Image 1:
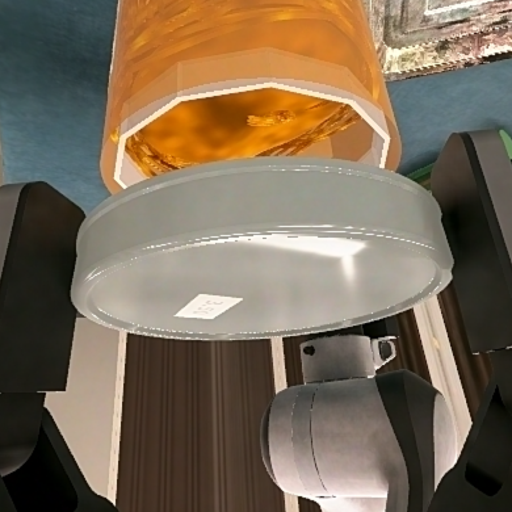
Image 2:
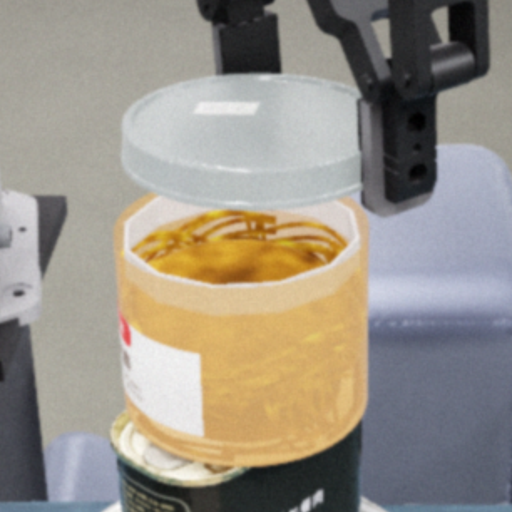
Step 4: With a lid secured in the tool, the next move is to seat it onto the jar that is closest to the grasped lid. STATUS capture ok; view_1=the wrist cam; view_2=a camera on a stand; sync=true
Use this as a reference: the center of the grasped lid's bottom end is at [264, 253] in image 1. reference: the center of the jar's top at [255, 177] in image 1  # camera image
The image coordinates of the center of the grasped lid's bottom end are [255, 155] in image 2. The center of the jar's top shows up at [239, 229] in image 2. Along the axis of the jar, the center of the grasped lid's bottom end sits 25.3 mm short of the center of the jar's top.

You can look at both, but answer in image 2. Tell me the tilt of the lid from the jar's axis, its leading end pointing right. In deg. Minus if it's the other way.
-1

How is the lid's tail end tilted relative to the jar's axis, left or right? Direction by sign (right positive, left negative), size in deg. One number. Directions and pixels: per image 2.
1

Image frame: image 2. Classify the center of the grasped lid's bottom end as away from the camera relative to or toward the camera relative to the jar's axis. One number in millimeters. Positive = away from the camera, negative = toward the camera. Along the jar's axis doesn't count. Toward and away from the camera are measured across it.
1.7

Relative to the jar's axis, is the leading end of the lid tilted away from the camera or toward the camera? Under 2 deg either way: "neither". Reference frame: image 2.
neither

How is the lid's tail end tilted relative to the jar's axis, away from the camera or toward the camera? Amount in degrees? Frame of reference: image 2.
away, 2 deg
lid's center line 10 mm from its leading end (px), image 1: [266, 292]
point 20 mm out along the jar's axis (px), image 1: [260, 242]
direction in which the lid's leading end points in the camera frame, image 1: [-0.08, -0.87, 0.49]
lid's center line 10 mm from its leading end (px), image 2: [255, 126]
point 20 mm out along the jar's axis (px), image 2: [238, 173]
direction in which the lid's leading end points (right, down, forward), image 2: [0.04, 0.89, 0.46]
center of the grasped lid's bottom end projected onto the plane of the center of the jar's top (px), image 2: [256, 226]
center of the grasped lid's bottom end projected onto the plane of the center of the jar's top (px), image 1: [256, 167]

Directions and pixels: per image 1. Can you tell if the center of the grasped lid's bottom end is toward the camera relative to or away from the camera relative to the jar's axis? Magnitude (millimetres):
toward, 5.7 mm
